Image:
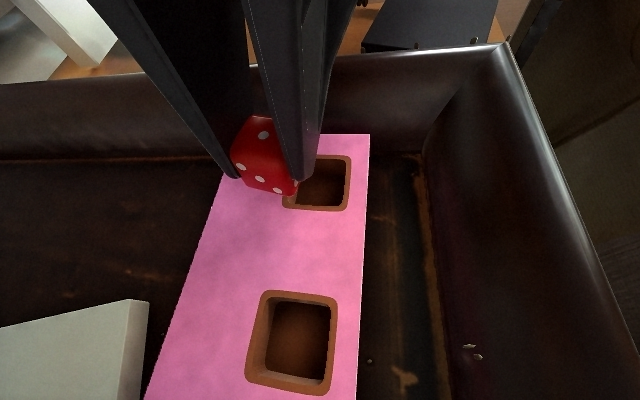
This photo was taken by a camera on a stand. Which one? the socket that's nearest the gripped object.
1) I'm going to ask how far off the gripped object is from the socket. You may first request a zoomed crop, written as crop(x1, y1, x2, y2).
crop(180, 60, 410, 290)
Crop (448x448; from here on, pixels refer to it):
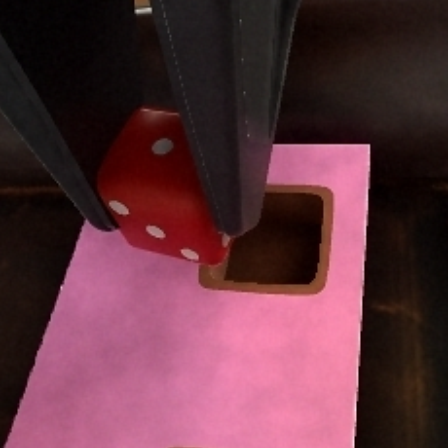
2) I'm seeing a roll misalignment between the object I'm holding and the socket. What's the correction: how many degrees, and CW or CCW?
11° CCW
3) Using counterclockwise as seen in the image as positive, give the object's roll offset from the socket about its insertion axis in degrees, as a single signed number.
-11
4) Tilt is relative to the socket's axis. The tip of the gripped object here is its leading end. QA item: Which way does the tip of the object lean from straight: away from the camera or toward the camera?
The tip leans 3° toward the camera.
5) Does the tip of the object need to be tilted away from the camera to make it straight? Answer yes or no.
yes
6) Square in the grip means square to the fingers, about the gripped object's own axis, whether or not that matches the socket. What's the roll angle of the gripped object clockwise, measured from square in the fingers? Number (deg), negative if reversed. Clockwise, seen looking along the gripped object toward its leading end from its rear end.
+12
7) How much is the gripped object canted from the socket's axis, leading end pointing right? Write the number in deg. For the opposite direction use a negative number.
-2
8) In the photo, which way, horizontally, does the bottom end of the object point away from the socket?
Left
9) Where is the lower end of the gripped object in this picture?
(194, 221)
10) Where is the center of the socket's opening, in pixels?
(267, 235)
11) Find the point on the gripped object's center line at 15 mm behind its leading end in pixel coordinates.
(162, 146)
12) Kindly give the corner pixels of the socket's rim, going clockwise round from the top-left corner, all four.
(225, 190), (325, 193), (316, 286), (206, 280)
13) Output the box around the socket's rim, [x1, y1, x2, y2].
[206, 190, 325, 286]
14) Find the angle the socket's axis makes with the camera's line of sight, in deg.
33°
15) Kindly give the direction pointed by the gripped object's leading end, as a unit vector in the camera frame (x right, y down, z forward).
[0.12, 0.51, 0.85]
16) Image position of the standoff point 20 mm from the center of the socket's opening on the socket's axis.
(243, 152)
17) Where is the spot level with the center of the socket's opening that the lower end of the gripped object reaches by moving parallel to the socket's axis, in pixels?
(211, 256)
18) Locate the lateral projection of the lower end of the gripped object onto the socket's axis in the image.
(257, 199)
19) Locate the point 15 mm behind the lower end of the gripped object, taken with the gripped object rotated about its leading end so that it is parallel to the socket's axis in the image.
(159, 151)
